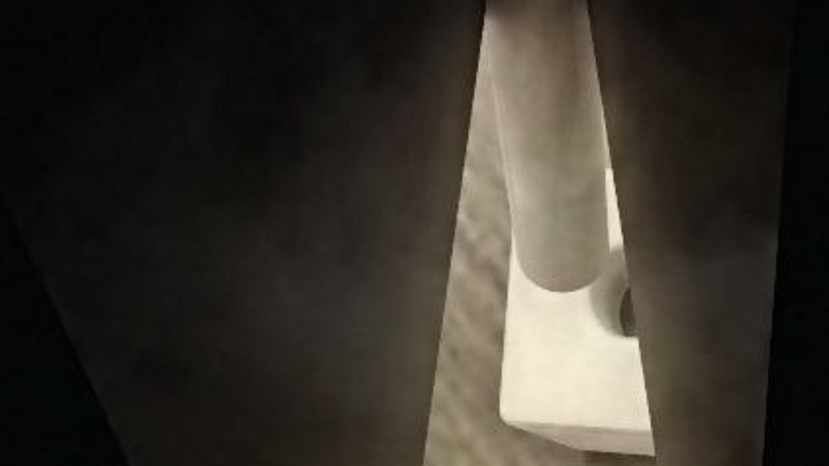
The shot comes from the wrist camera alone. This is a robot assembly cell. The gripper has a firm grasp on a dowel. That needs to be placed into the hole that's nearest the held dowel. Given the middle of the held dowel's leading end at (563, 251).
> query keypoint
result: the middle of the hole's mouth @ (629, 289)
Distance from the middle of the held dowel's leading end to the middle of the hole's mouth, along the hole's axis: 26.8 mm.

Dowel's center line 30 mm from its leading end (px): (542, 41)
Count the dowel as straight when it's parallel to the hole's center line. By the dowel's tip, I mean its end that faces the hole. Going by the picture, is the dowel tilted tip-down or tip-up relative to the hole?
tip-down
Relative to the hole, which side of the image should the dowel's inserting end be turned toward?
Right
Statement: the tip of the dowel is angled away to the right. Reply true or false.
false
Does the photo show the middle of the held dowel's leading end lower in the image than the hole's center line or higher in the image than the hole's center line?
Lower
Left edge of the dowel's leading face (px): (516, 248)
